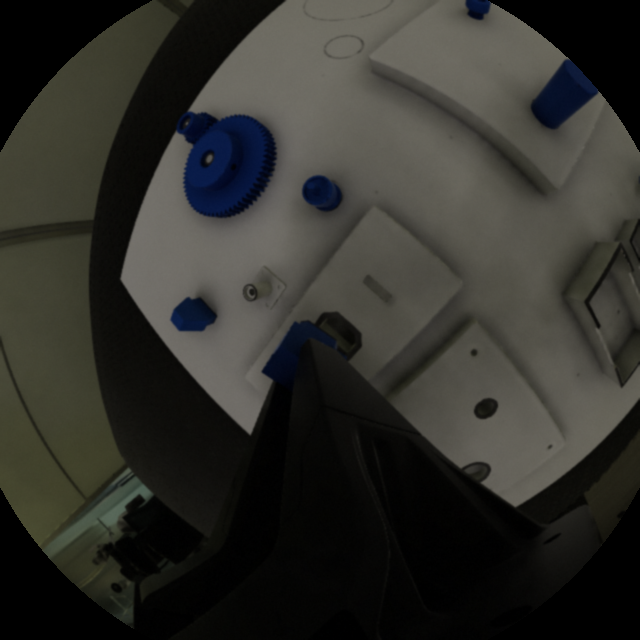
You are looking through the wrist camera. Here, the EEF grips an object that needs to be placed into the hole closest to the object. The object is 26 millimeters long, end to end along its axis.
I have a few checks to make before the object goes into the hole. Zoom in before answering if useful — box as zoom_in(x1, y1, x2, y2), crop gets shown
zoom_in(260, 270, 380, 390)
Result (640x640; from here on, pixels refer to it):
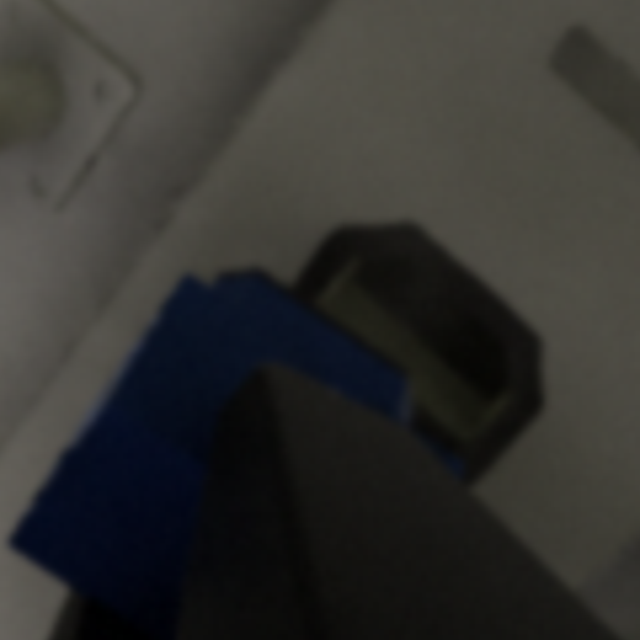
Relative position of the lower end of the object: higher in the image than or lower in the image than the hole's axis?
Higher
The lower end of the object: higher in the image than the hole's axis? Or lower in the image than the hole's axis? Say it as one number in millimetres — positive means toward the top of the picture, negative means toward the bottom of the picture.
+5
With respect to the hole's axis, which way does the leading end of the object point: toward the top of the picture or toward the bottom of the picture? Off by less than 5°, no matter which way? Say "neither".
Up
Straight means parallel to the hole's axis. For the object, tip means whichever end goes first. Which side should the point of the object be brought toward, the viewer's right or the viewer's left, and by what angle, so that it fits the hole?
The viewer's right, 10°
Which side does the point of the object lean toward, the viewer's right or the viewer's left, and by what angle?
The viewer's left, 10°
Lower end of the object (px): [303, 358]
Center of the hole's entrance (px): [421, 341]
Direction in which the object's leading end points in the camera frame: [0.16, -0.40, 0.90]
